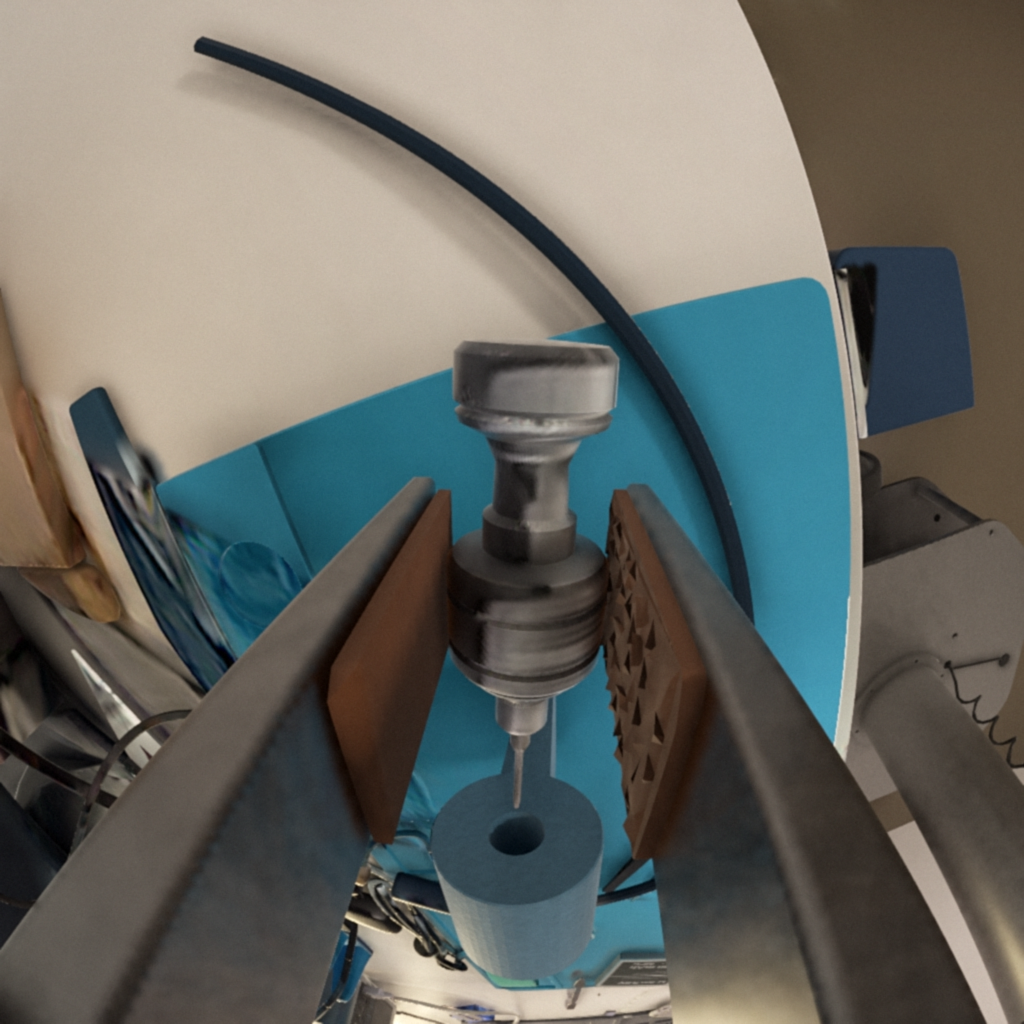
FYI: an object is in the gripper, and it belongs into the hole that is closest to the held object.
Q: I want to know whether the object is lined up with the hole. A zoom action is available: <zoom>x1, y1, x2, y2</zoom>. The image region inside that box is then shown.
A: <zoom>380, 670, 630, 920</zoom>
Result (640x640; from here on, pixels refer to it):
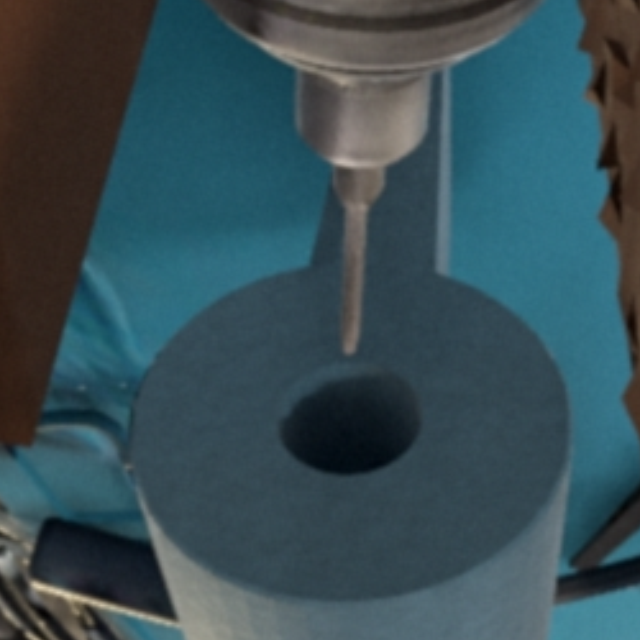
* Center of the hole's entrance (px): (349,417)
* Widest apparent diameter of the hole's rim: 147 px
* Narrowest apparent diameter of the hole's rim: 112 px
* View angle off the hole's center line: 35°
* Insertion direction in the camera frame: [0.05, 0.93, 0.35]
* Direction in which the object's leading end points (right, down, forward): [-0.03, 0.94, 0.35]
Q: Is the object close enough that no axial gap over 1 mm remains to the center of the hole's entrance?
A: No
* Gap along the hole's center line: 5.1 mm
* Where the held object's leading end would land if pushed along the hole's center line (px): (351,386)
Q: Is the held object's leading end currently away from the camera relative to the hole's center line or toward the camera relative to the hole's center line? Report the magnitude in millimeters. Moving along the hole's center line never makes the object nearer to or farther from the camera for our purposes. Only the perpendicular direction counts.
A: Away, 3.4 mm
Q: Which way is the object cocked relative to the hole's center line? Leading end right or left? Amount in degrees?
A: Left, 5°
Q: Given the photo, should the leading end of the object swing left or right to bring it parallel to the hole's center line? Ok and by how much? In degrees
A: Right, 5°
